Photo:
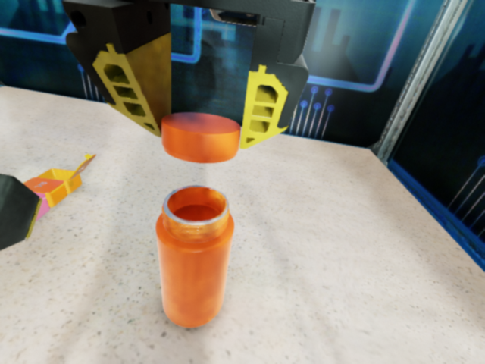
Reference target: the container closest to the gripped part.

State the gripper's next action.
Tilt the gripped part's tail end 2 degrees closer to the camera, pivoting on its leading end. Move the gripped part 1.5 mm left and 27.8 mm closer to the camera. Then slide it straight on.
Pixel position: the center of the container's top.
(197, 202)
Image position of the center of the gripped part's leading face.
(201, 148)
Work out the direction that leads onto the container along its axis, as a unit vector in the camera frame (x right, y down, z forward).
[-0.13, 0.85, 0.51]
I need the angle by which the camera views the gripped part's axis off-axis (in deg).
69 degrees
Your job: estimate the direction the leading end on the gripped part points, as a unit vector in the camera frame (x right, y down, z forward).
[-0.14, 0.87, 0.48]
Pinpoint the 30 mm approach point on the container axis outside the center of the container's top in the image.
(198, 159)
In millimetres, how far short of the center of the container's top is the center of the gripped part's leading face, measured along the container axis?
25.5 mm
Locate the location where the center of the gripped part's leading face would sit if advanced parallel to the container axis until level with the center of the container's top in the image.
(200, 179)
